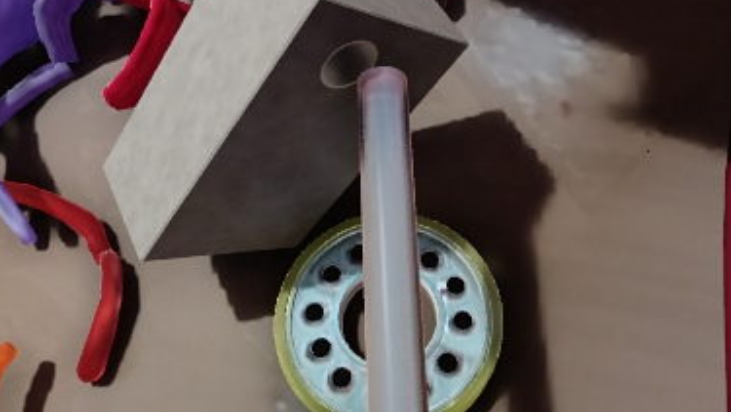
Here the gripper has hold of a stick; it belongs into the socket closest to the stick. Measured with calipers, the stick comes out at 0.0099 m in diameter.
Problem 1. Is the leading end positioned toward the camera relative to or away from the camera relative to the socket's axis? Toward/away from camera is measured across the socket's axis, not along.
away
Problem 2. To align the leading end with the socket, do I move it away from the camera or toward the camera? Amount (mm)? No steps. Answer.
toward, 4 mm
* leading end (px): (382,80)
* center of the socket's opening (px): (349,65)
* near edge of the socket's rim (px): (339,50)
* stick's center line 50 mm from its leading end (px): (394,330)
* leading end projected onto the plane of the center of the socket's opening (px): (370,63)
